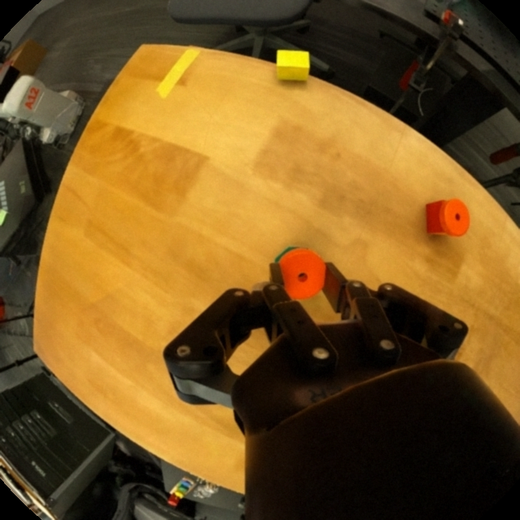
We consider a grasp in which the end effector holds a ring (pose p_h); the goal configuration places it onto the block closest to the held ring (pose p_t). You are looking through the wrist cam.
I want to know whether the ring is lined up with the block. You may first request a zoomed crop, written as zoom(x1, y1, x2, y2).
zoom(240, 230, 340, 330)
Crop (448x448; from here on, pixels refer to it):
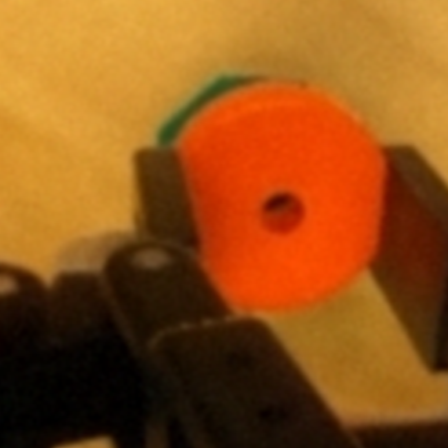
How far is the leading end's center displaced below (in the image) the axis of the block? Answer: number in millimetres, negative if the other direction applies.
-0.6
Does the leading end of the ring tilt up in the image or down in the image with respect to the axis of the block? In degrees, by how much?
Up, 15°
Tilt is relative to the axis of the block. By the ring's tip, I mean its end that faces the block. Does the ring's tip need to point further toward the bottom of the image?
Yes
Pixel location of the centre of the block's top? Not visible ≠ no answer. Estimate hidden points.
[254, 179]
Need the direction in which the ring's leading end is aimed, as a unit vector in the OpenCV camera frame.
[-0.03, -0.33, 0.94]
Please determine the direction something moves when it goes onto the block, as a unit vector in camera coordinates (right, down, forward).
[0.10, -0.07, 0.99]
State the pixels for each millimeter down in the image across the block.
5.4
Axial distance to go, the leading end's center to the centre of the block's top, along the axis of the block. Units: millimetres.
Unclear from nearly end-on: roughly 9 to 30 mm. A side view would settle it.
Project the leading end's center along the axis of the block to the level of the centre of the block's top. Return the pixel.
[263, 176]
